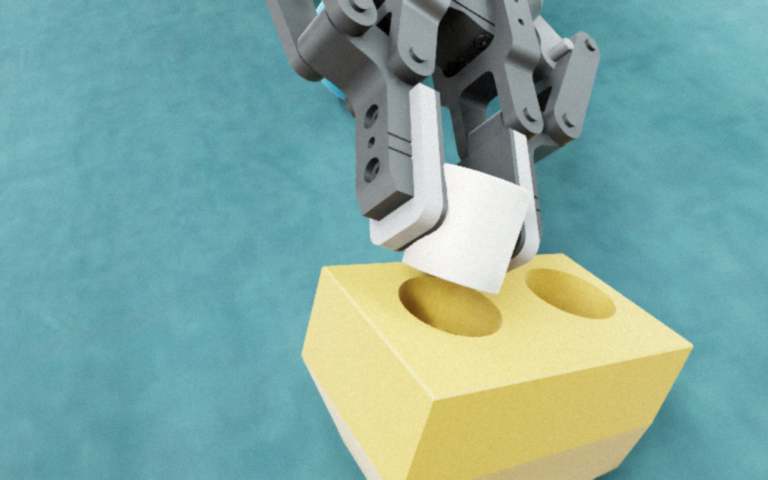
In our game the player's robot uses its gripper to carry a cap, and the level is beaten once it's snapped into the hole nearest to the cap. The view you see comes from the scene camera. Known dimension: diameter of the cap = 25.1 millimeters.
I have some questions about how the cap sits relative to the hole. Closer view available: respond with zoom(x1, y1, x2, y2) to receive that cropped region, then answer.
zoom(310, 120, 580, 390)
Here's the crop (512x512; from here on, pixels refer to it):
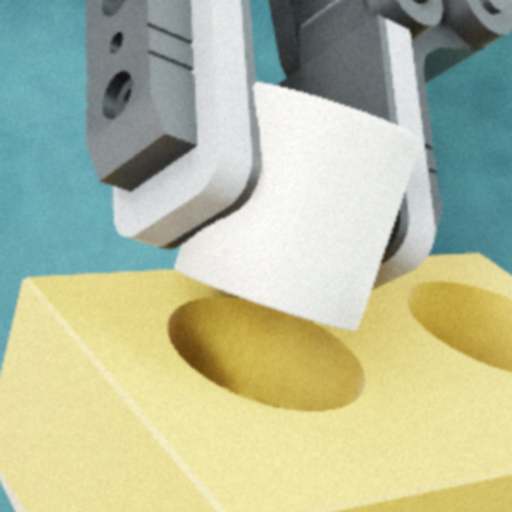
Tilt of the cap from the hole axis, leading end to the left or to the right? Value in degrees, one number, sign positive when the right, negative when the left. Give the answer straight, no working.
0
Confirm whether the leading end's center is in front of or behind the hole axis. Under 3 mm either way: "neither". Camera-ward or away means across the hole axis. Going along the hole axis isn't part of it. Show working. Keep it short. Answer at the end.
Leading end at (264, 299), hole at (266, 350)
Gap along the axis ≈ 9.5 mm
Pushed straight in, it lands at (244, 359)
Its miss has a component of 15.7 px toward the viewer
Scale that way ≈ 3.49 px/mm
Offset = 15.7 / 3.49 = 4.5 mm
Answer: in front
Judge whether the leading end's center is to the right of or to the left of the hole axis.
left
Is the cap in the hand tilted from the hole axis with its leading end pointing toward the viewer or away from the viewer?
toward
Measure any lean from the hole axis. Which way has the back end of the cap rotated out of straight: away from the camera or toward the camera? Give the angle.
Away from the camera, 22°
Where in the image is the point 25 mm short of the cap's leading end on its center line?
(326, 117)
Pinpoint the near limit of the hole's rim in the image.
(250, 400)
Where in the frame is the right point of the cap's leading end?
(356, 330)
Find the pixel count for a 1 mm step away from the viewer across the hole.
3.4
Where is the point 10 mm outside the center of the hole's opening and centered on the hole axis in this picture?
(287, 287)
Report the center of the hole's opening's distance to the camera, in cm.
16.7 cm
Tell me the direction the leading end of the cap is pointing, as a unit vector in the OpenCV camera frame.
[-0.32, 0.95, 0.04]
